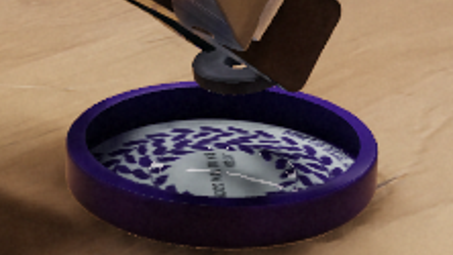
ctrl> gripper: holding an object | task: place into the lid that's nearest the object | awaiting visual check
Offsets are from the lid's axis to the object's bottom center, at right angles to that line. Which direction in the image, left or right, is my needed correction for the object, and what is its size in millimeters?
Left, 3 mm
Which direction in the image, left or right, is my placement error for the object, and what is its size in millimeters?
Right, 3 mm
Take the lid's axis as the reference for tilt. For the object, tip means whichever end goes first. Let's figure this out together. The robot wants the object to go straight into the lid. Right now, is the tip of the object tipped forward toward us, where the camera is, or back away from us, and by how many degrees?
Back away from us, 5.1 degrees.
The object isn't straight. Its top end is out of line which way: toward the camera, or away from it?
toward
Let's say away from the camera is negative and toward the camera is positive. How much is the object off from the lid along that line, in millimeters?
-3 mm
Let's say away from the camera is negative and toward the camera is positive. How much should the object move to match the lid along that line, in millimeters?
+3 mm
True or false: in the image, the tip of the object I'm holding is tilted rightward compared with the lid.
True
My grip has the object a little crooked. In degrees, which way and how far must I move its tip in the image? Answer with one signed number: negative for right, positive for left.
7.8°
